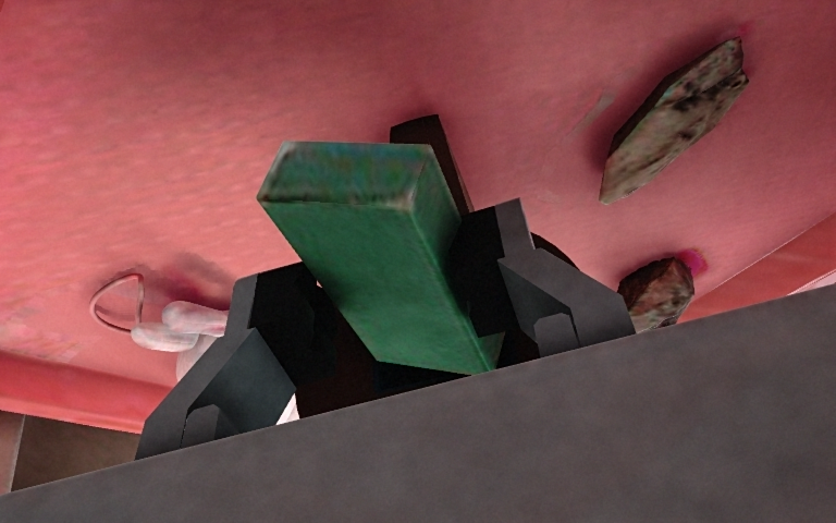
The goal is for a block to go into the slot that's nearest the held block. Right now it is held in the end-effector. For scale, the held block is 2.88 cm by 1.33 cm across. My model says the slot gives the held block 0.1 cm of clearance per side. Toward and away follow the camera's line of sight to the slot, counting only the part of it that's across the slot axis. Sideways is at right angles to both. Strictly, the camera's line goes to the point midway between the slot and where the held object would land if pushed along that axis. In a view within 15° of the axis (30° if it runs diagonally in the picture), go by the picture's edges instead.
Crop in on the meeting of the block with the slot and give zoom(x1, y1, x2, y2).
zoom(260, 90, 610, 440)
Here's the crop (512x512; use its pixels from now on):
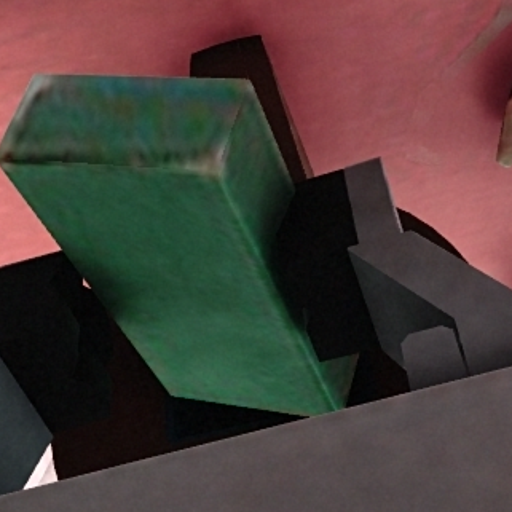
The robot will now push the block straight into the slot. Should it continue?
No. Roll the block 22 deg counterclockwise, as seen from its back end. Then guide it straight in.
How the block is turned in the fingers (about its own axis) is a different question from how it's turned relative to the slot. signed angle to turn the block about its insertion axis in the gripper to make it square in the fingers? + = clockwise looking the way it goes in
-24°
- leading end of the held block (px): (264, 371)
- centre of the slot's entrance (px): (264, 375)
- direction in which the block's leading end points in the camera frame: [0.29, 0.55, 0.79]
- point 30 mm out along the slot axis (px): (206, 274)
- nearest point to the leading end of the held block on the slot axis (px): (262, 372)
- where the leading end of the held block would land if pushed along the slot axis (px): (266, 375)
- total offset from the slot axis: 0.3 mm
